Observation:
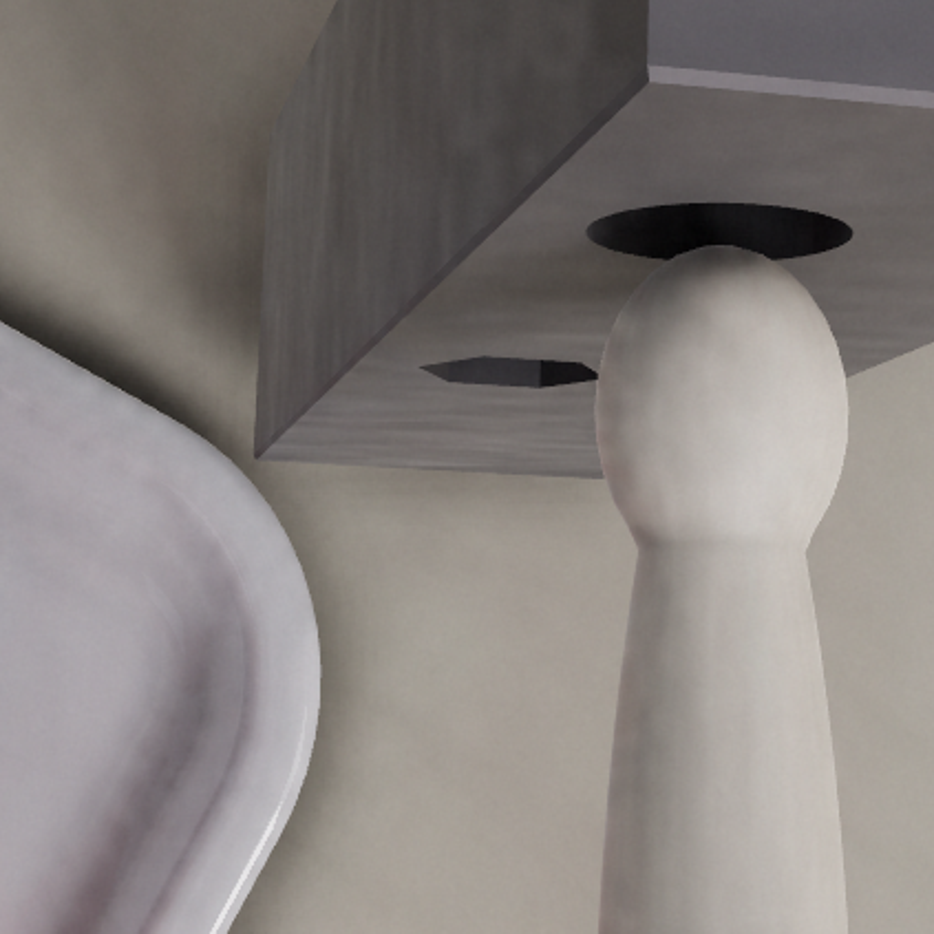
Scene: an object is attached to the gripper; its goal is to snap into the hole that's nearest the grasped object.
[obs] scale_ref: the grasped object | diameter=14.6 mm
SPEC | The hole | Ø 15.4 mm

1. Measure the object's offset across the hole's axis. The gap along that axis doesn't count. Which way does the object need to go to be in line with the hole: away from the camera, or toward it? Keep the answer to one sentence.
It needs to go toward the camera.
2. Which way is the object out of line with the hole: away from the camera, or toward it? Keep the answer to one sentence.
It is out of line away from the camera.
